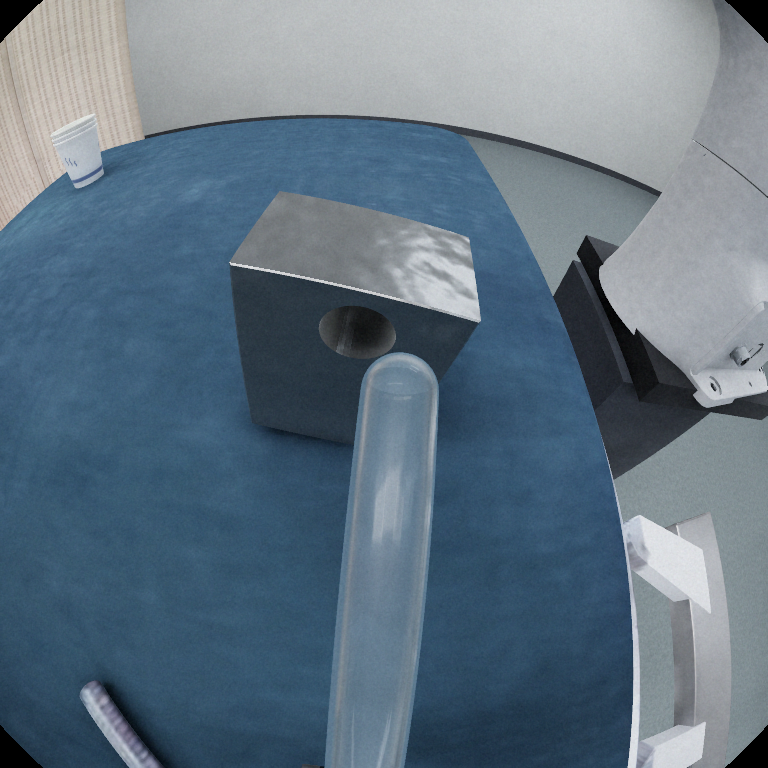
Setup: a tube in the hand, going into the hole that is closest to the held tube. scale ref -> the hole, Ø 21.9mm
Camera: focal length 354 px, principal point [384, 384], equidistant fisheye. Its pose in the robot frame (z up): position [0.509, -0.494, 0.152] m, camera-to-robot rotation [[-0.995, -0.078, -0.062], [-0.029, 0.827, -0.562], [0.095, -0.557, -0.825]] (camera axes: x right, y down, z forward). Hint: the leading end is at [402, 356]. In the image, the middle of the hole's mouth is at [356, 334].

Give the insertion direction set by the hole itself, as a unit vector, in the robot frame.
[-0.07, -1.00, 0.00]
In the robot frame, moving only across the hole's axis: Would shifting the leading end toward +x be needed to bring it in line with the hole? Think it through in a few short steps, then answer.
Move to the right ≈ -13.5 mm, along [-1.00, 0.07, 0.00]
Move further from the camera ≈ -2.6 mm, along [0.00, 0.00, -1.00]
x: -13.5 × -1.0 + -2.6 × 0.0 = 13.5 mm
Answer: Yes
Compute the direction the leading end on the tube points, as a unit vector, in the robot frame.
[-0.04, -0.98, 0.21]
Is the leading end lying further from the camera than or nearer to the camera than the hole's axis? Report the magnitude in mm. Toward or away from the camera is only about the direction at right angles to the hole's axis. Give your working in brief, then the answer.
Leading end at [402, 356], hole at [356, 334]
Gap along the axis ≈ 3.7 mm
Pushed straight in, it lands at [403, 346]
Its miss has a component of 6.0 px further from the camera
Scale that way ≈ 2.33 px/mm
Offset = 6.0 / 2.33 = 2.6 mm
Answer: Further, 2.6 mm
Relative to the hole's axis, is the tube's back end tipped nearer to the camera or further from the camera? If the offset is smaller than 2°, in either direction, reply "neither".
Further
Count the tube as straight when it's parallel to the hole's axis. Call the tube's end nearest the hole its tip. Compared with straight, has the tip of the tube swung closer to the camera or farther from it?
closer
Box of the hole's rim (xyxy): [318, 305, 395, 358]
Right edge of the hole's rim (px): [395, 339]
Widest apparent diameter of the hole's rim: 78 px
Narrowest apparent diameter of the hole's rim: 52 px
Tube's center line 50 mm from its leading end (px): [387, 542]
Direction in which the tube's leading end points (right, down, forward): [0.09, -0.92, 0.38]
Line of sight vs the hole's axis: 48°
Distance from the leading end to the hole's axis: 13.7 mm
